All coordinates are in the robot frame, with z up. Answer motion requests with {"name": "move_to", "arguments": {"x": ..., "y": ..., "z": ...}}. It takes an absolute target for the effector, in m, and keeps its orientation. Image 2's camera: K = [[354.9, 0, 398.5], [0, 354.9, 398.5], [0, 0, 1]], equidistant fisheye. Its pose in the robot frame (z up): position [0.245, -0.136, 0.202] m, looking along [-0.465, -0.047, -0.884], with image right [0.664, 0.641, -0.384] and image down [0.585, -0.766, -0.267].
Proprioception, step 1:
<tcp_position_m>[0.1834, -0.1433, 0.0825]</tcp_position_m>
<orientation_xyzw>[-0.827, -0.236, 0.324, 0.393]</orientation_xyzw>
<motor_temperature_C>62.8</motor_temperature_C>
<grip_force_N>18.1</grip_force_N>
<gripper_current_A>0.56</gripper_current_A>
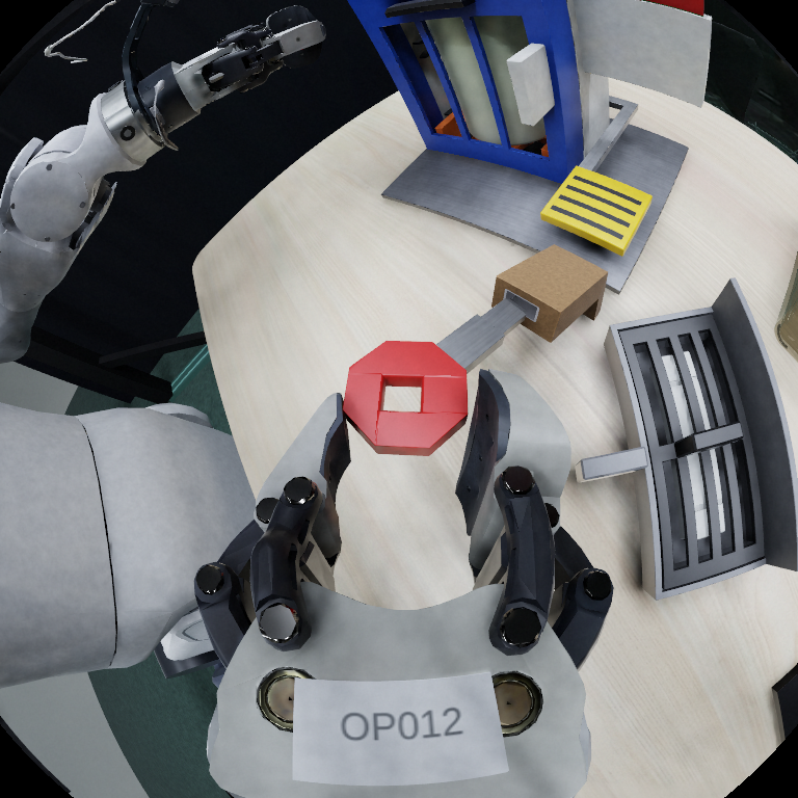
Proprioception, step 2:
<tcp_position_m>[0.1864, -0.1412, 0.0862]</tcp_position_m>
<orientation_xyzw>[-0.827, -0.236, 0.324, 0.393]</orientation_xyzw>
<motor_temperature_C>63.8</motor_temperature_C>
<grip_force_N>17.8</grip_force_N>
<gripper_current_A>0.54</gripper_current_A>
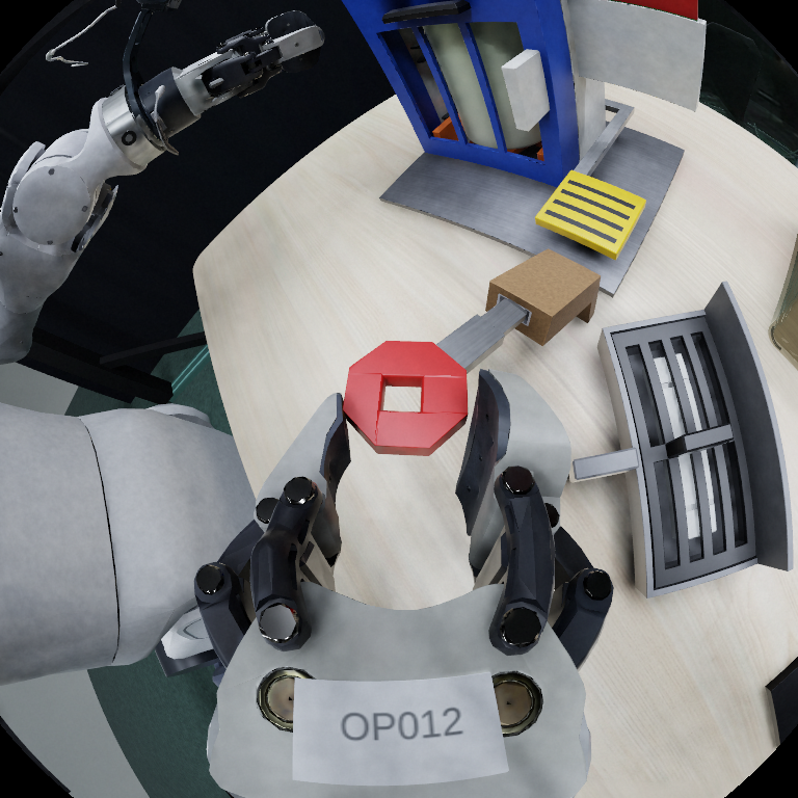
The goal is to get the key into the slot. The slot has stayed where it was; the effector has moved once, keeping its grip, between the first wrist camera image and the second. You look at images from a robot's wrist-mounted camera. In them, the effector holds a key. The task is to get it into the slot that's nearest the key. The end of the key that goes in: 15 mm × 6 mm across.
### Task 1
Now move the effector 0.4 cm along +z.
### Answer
{"name": "move_to", "arguments": {"x": 0.1864, "y": -0.1412, "z": 0.0902}}
